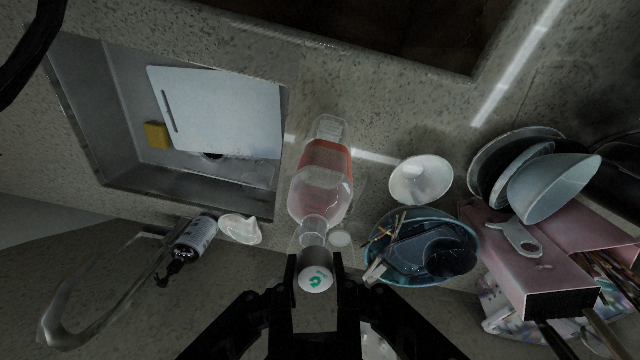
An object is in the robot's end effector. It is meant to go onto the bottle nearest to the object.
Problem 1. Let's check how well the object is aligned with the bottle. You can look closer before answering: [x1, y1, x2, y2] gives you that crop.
[260, 210, 360, 310]
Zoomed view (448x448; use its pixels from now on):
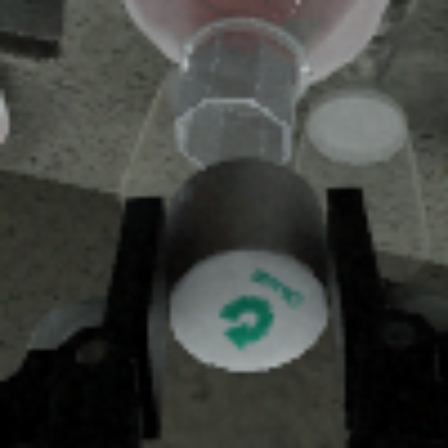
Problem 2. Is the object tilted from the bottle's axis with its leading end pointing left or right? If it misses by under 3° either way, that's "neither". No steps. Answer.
left
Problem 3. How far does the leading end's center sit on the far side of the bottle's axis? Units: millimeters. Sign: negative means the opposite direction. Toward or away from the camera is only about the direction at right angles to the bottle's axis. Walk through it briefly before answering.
Leading end at [245, 223], bottle at [233, 139]
Gap along the axis ≈ 21.8 mm
Pushed straight on, it lands at [256, 139]
Its miss has a component of 3.6 px towards the camera
Scale that way ≈ 2.95 px/mm
Offset = 3.6 / 2.95 = 1.2 mm
Answer: -1.2
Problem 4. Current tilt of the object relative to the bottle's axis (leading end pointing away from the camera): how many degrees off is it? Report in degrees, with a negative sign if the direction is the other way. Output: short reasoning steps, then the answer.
Leading end at [245, 223]
20 mm back along its center line: [246, 298]
If it were straight, that would be at [233, 315]
The difference has a component of 14.9 px towards the camera
At about 3.03 px/mm, that's 14.9 / 3.03 = 4.9 mm
Its rear end leans asin(4.9 / 20) = 14° that way, so its leading end points away from the camera
Answer: 14
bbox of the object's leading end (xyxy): [165, 156, 324, 285]
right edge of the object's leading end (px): [324, 229]
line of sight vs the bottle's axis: 50°
